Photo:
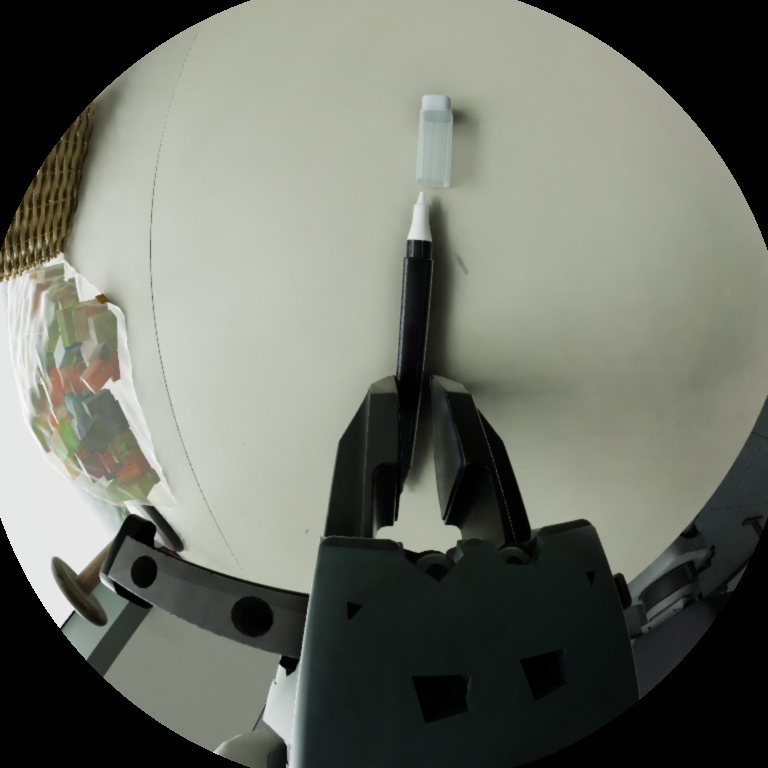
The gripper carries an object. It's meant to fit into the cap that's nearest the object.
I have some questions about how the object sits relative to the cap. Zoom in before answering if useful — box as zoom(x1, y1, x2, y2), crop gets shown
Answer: zoom(380, 150, 500, 270)
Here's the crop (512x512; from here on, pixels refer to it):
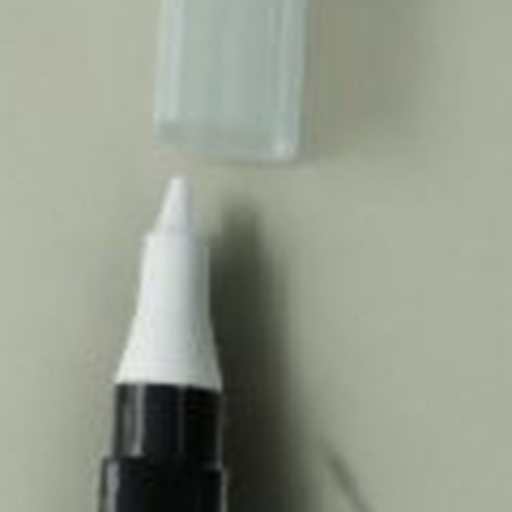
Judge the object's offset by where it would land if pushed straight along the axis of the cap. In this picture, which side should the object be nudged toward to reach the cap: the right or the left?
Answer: It should be nudged toward the right.
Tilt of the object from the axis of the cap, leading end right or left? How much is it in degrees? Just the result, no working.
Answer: Left, 1°
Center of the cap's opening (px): [226, 141]
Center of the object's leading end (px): [180, 176]
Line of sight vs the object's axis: 75°
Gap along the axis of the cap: 2.7 mm
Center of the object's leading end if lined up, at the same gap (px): [224, 173]
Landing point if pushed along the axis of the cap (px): [182, 144]
